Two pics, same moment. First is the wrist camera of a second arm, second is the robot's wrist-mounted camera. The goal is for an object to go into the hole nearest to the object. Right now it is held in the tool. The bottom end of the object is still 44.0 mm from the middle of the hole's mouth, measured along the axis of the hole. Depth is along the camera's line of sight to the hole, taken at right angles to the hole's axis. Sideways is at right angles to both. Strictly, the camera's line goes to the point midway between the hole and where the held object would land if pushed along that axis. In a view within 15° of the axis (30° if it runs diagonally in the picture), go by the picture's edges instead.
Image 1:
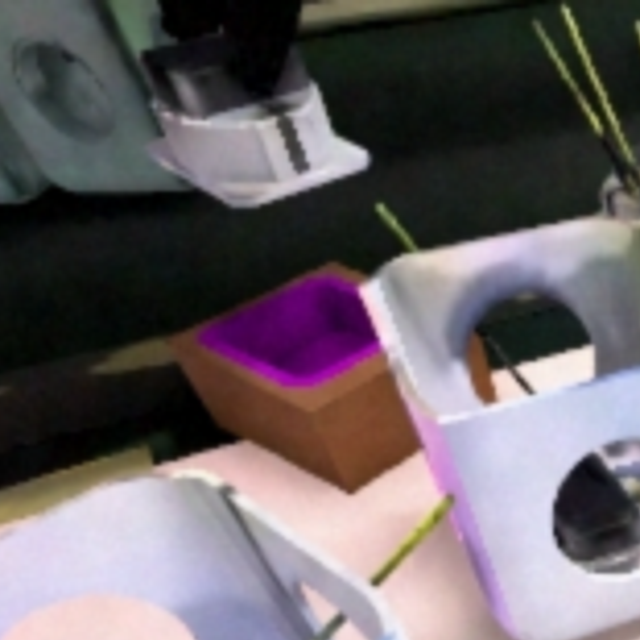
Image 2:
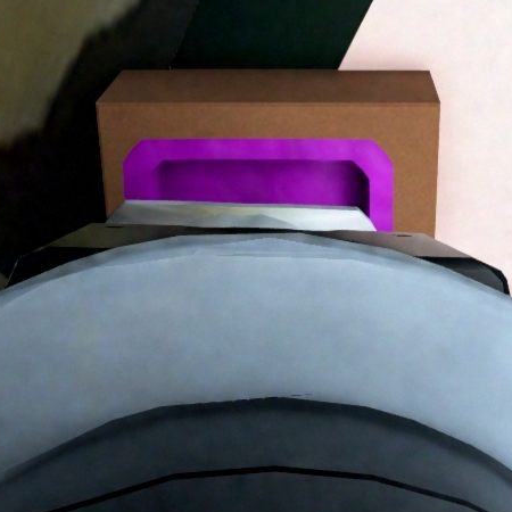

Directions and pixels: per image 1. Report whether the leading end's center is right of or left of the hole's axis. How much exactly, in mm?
Right, 7.2 mm
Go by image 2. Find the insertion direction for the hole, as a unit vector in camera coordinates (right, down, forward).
[0.01, -0.37, 0.93]
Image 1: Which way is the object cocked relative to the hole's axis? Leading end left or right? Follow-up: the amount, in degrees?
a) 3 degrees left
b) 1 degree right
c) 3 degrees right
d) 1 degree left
a
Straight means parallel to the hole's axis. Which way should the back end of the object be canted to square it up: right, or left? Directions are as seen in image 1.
It should be canted left.
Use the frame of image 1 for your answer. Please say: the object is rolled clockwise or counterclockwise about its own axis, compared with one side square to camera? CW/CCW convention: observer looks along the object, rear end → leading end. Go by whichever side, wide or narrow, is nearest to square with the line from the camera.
Counterclockwise
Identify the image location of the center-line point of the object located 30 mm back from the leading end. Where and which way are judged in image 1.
(209, 28)
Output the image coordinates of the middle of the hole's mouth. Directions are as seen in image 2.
(260, 255)
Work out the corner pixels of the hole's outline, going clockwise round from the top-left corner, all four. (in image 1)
(208, 335), (321, 280), (416, 320), (303, 382)
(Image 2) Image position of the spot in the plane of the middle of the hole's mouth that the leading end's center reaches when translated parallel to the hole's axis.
(257, 223)
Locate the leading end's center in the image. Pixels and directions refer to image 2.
(239, 313)
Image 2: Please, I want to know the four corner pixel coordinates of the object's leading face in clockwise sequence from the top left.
(103, 195), (379, 204), (361, 419), (109, 416)
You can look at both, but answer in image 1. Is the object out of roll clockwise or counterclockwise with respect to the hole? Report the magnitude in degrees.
Clockwise, 4 degrees
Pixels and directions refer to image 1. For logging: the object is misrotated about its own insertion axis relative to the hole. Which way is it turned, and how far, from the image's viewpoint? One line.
clockwise 4 degrees
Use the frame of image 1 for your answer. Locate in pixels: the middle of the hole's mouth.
(313, 328)
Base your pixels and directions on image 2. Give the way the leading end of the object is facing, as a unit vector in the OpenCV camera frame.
[-0.07, -0.36, 0.93]
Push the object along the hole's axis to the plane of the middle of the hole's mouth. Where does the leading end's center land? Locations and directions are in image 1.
(331, 318)
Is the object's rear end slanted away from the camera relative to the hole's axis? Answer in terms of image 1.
No
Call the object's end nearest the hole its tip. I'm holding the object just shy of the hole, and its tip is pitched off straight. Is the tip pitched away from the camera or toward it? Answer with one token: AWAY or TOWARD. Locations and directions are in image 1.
AWAY
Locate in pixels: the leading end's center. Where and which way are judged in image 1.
(263, 163)
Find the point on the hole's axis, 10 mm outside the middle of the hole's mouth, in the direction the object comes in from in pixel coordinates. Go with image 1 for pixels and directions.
(298, 296)
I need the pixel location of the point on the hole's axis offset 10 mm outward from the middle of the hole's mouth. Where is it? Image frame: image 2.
(257, 273)
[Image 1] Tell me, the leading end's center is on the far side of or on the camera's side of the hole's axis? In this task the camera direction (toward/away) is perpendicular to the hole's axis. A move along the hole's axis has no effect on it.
Far side
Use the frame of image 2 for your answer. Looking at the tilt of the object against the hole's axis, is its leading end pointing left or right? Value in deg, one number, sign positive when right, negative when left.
-4
